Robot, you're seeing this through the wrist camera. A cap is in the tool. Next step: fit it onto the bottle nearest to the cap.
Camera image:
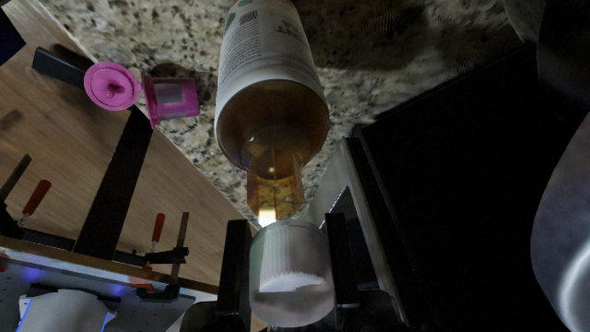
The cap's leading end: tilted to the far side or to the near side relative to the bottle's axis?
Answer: far side
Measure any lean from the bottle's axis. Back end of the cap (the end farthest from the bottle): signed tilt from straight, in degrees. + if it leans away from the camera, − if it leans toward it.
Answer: -8°
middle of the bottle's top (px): (276, 202)
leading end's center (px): (288, 247)
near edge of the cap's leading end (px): (286, 218)
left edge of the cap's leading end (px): (249, 251)
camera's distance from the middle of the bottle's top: 15.3 cm
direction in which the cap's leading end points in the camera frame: [-0.10, -0.57, 0.82]
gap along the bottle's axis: 25 mm
